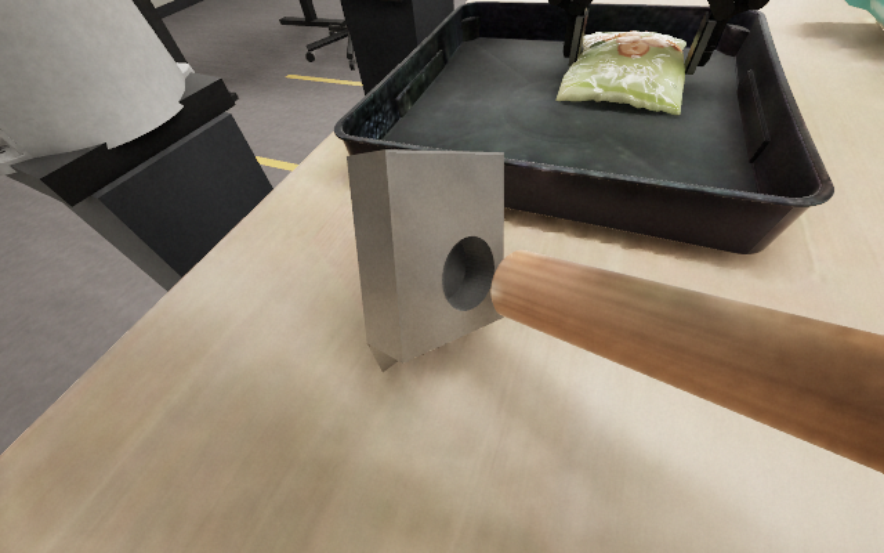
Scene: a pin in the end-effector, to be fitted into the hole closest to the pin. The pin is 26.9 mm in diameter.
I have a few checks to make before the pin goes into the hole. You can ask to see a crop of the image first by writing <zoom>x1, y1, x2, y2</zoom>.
<zoom>380, 90, 810, 520</zoom>
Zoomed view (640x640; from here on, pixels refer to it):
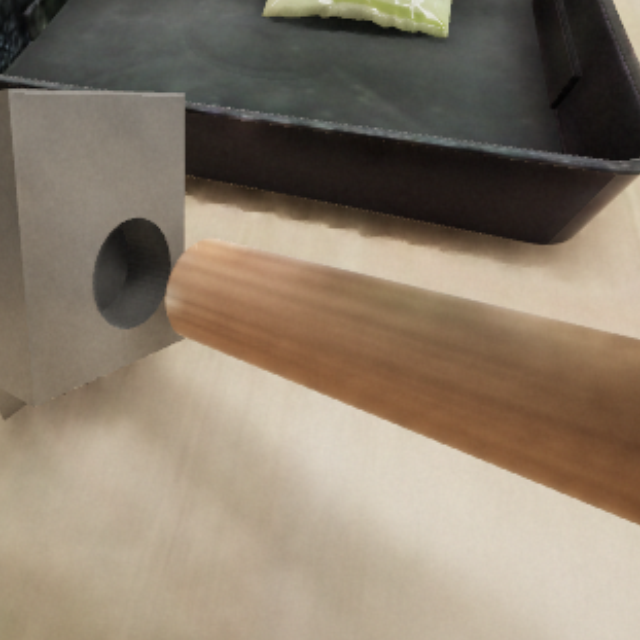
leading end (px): (195, 286)
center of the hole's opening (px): (134, 274)
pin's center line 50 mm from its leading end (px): (397, 351)
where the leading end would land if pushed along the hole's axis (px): (154, 277)
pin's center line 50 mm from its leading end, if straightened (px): (401, 331)
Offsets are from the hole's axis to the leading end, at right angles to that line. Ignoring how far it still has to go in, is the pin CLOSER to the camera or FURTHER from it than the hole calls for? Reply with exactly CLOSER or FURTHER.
FURTHER
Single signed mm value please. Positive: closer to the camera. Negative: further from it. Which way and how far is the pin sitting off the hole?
-8.7
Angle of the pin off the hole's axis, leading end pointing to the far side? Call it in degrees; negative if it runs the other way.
-1
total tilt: 5°
